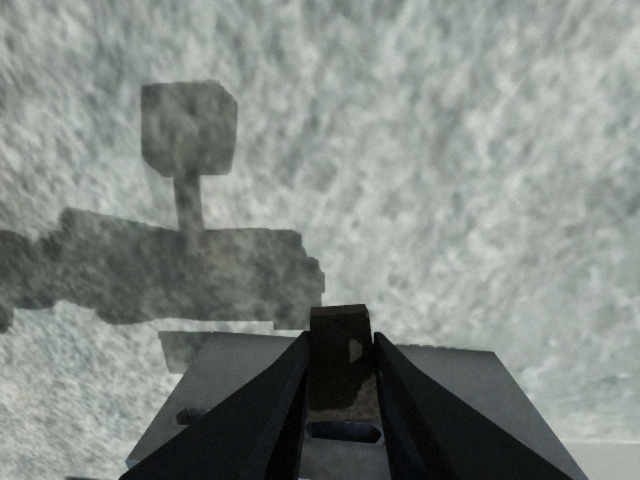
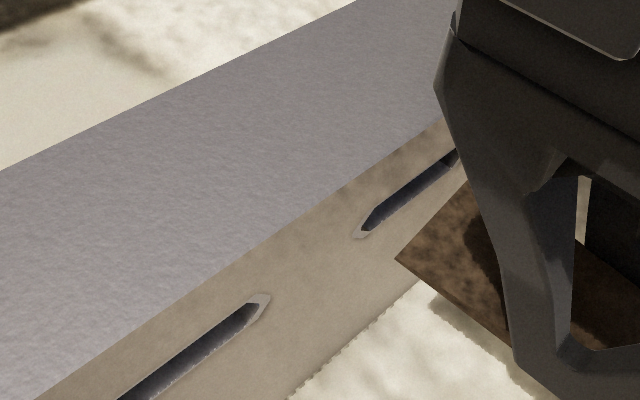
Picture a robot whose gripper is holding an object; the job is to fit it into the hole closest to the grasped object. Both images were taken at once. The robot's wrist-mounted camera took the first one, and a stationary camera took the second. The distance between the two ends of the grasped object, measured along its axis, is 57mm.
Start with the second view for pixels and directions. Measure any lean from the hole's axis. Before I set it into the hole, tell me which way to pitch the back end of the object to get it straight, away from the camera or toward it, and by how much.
Toward the camera by 11°
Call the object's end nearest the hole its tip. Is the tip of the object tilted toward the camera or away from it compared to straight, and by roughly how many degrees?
Toward the camera, 11°
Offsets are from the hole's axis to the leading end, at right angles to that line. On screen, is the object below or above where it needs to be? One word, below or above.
below
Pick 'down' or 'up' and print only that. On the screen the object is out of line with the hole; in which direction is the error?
down
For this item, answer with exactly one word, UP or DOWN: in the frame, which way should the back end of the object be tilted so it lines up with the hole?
UP
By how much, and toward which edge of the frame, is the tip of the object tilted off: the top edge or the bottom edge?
2° toward the top edge
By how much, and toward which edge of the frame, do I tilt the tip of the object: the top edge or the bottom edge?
2° toward the bottom edge
